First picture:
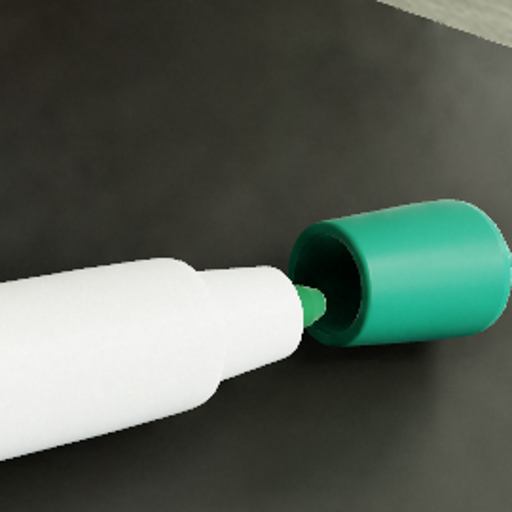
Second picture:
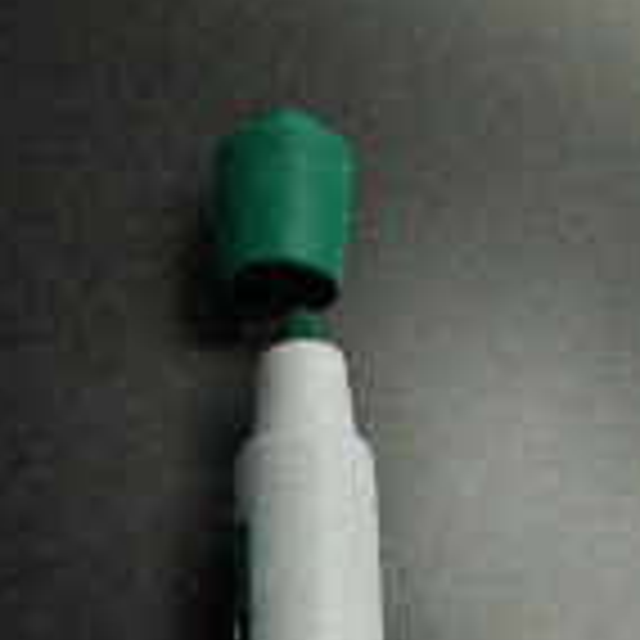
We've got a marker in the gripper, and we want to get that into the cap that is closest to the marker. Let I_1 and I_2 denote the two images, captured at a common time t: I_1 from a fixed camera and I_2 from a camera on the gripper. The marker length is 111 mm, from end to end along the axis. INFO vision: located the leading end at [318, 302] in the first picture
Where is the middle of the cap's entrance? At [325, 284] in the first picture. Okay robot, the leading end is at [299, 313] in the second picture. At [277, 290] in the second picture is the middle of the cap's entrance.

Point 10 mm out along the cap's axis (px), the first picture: [259, 293]
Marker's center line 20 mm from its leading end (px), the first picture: [186, 330]
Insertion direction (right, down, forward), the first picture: [0.87, -0.09, 0.49]
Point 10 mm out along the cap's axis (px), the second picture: [272, 355]
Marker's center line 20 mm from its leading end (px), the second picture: [304, 448]
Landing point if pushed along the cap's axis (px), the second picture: [301, 292]
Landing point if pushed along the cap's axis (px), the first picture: [340, 299]

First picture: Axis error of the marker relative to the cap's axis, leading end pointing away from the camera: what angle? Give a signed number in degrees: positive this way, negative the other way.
4

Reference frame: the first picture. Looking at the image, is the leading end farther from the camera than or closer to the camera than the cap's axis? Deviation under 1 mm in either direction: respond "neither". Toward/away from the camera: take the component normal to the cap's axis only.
Closer

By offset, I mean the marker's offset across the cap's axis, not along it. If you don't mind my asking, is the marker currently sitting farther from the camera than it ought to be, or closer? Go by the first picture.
closer

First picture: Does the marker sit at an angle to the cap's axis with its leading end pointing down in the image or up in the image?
Up

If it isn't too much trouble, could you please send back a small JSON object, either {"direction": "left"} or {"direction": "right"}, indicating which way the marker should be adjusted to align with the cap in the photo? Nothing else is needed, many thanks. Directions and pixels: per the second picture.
{"direction": "left"}

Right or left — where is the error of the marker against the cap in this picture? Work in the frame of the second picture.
Right
